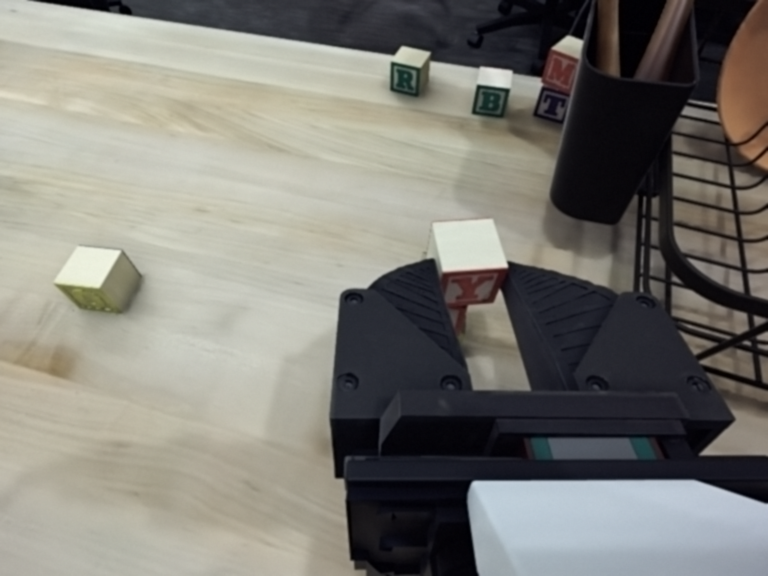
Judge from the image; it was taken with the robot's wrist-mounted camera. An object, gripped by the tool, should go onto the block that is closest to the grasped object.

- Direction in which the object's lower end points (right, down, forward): [-0.02, 0.56, 0.83]

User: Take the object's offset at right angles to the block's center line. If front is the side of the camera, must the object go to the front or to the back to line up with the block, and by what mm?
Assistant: To the back, 2 mm.
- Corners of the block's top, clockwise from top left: [422, 251], [476, 262], [467, 309], [409, 295]

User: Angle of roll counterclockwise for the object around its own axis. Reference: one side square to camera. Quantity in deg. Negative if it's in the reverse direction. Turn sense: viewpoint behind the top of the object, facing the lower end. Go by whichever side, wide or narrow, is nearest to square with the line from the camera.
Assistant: 24
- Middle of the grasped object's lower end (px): [458, 280]

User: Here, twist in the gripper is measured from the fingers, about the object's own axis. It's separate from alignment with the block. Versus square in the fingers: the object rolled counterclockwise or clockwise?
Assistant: Counterclockwise

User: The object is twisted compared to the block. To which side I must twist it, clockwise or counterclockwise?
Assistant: Clockwise

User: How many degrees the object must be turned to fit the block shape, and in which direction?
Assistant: 21° clockwise
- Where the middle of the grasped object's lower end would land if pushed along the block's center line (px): [457, 285]
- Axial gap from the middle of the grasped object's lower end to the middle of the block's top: 4 mm
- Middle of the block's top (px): [444, 278]
